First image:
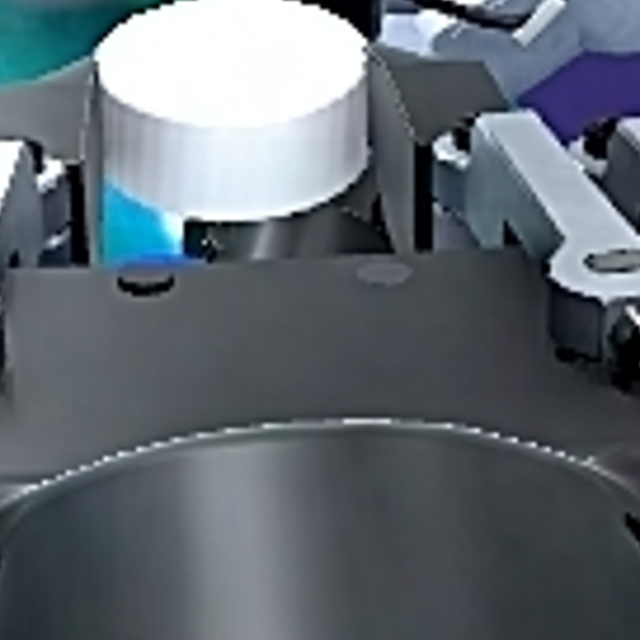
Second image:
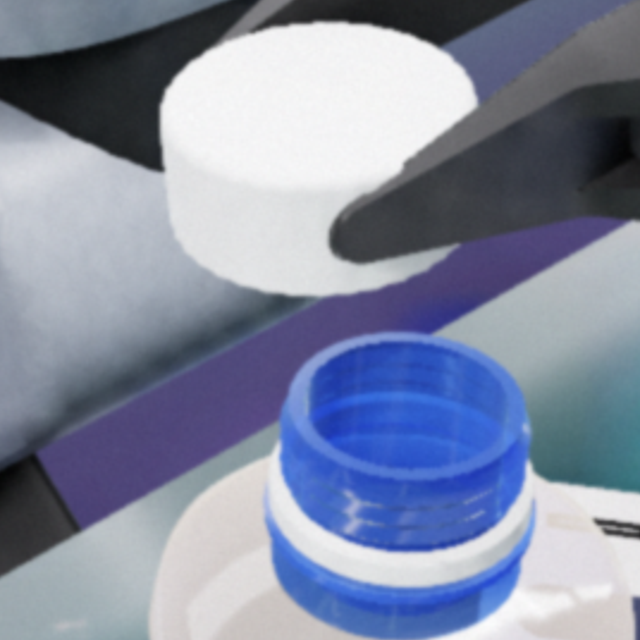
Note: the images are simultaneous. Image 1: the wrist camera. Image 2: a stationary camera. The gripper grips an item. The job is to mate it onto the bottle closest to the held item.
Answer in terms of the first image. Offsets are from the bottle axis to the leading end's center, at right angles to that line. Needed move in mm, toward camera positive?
6 mm
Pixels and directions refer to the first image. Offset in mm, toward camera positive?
-6 mm
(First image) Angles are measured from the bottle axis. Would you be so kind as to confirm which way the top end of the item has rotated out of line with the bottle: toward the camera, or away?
Away
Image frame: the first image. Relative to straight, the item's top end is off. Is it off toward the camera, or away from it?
away
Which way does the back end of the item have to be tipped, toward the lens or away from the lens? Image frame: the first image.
Toward the lens
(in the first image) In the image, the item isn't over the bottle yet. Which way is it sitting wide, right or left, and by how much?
Right, 12 mm
